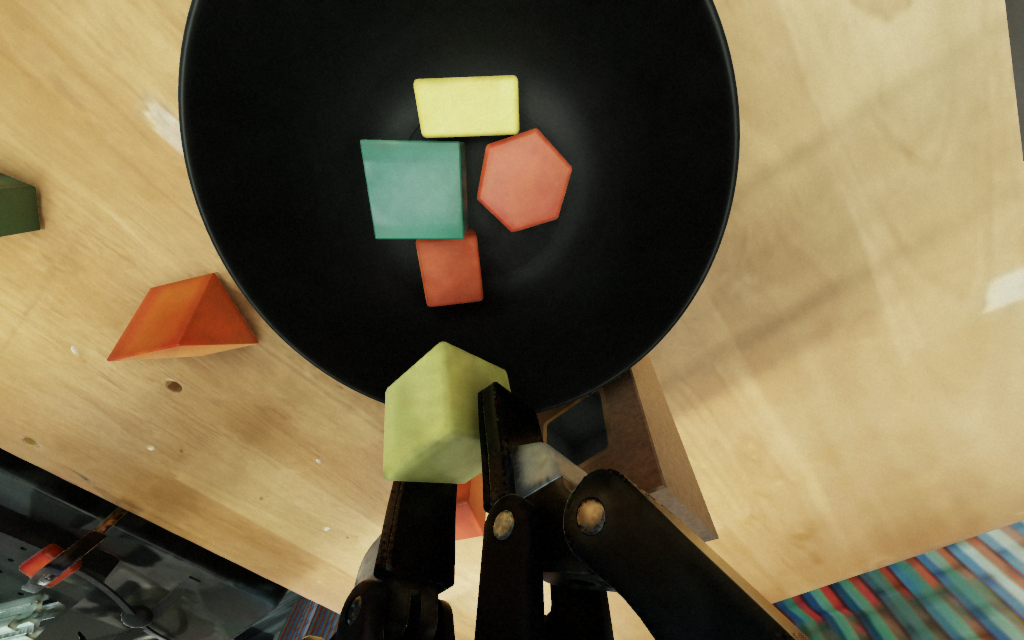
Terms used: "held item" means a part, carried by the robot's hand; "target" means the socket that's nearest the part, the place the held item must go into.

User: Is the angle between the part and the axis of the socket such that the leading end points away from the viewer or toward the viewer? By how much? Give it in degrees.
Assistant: away, 24°

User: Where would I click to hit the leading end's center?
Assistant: (486, 425)

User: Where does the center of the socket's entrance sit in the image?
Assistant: (574, 434)

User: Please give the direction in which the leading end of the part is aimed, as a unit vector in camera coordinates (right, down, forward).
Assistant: [0.59, 0.38, 0.71]

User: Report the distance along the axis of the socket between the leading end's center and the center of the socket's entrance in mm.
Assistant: 35.3 mm

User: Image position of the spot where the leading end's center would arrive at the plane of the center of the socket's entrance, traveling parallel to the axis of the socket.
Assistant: (547, 474)

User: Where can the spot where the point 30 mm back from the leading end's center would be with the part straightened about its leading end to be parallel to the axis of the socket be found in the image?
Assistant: (424, 375)
